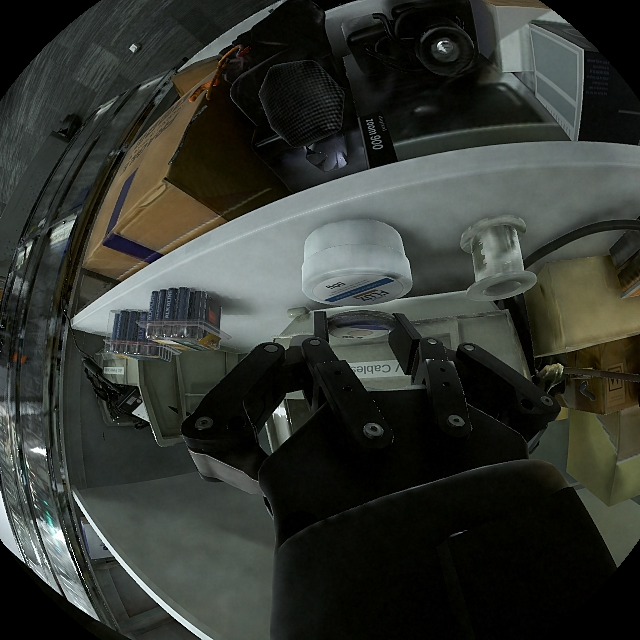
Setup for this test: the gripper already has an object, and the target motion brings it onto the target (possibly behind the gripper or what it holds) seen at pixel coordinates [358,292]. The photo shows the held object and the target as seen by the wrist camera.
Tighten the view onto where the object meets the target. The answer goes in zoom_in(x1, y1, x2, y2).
zoom_in(270, 200, 440, 370)
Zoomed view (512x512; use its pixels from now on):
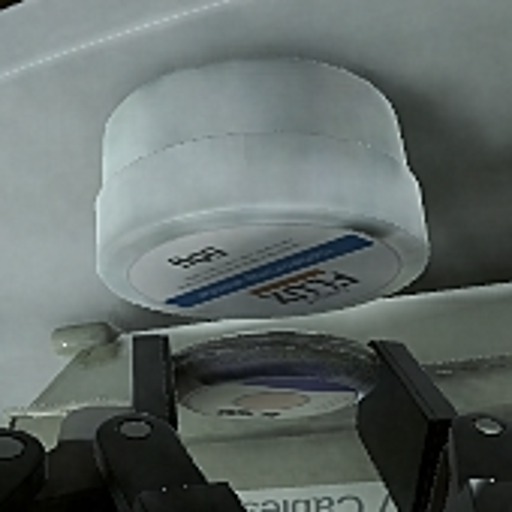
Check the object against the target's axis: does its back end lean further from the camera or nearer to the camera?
nearer
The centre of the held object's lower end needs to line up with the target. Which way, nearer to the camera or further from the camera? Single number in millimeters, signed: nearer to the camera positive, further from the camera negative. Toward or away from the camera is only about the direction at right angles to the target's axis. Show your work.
Leading end at [269, 349], target at [266, 277]
Gap along the axis ≈ 7.6 mm
Pushed straight on, it lands at [267, 312]
Its miss has a component of 34.7 px further from the camera
Scale that way ≈ 1.68 px/mm
Offset = 34.7 / 1.68 = 20.7 mm
Final answer: 20.7
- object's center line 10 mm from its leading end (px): [271, 398]
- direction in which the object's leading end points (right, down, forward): [0.00, -0.96, 0.28]
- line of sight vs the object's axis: 73°
